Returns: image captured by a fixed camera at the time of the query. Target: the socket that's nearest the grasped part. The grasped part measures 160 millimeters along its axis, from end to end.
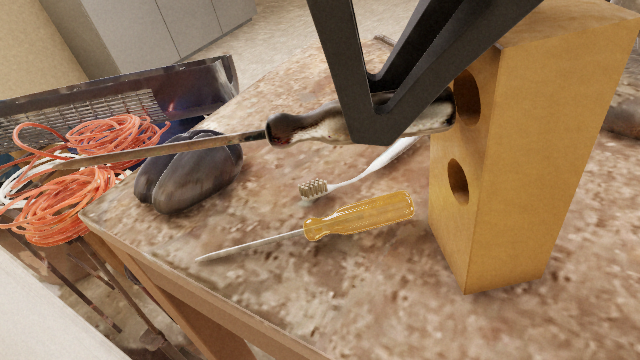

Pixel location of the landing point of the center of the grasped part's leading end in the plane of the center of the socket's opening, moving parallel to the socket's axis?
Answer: (460, 104)
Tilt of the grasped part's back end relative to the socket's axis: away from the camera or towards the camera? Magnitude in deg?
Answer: away, 6°
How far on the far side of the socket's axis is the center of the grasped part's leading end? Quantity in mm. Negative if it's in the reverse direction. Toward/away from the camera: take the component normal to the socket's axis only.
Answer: 5.8
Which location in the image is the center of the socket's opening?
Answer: (466, 98)
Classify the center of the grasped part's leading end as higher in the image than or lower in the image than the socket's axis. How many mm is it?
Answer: lower, 1.7 mm
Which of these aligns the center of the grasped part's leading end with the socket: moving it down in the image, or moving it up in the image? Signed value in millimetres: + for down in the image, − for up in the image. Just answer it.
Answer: -1.7
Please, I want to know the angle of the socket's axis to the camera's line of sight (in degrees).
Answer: 67°
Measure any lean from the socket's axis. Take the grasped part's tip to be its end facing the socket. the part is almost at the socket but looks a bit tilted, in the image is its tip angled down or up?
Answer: its tip is angled down.
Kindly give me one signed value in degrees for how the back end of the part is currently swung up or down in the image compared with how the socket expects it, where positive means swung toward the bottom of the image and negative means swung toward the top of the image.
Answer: -4°
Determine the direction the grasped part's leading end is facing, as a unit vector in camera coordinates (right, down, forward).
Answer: [0.99, -0.13, -0.11]
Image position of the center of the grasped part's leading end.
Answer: (454, 106)
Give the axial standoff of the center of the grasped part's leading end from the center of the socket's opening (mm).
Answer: 2.3 mm
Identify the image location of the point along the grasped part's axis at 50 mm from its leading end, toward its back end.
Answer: (317, 126)
